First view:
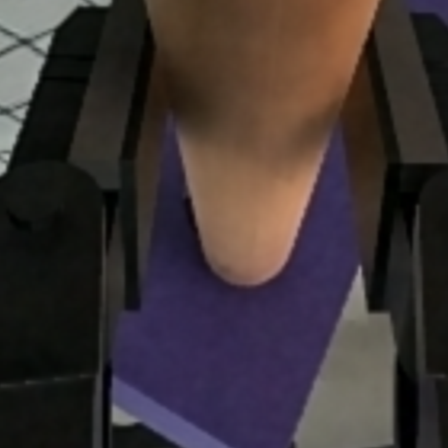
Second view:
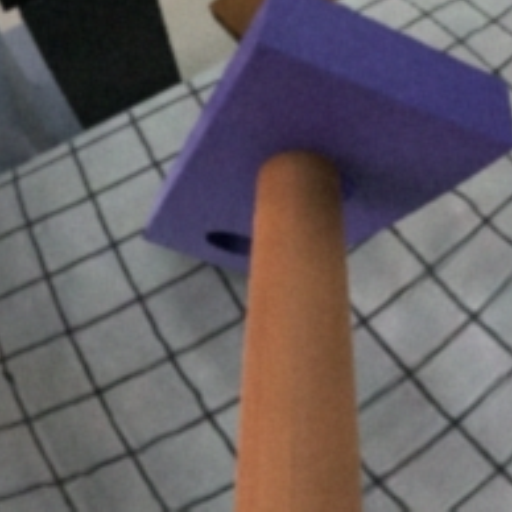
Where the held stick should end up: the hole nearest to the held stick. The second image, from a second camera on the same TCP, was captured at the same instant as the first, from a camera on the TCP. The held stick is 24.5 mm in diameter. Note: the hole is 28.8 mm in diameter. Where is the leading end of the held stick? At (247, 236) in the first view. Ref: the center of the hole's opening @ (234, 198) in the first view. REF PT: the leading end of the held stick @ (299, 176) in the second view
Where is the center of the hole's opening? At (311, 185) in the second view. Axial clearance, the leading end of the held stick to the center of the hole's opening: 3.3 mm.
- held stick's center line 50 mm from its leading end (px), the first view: (249, 201)
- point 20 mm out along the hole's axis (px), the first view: (246, 167)
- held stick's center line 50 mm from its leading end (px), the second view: (298, 331)
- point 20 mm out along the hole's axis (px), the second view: (302, 242)
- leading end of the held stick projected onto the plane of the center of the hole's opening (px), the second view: (300, 167)
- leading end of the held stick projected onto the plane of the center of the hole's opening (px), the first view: (245, 240)
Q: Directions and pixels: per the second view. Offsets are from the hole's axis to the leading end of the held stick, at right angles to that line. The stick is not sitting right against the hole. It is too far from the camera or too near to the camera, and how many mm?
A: Too near to the camera, by 11.0 mm.
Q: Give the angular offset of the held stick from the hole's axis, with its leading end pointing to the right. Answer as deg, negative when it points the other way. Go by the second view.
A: -8
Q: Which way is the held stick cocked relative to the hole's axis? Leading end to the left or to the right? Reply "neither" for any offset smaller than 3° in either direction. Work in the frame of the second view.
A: left
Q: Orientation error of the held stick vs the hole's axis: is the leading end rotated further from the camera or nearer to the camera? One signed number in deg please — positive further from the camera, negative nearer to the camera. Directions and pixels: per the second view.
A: 14
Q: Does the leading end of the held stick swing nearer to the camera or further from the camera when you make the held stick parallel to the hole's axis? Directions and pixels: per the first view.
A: nearer
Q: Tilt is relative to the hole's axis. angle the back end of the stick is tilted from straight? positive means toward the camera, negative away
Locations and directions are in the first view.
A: +15°
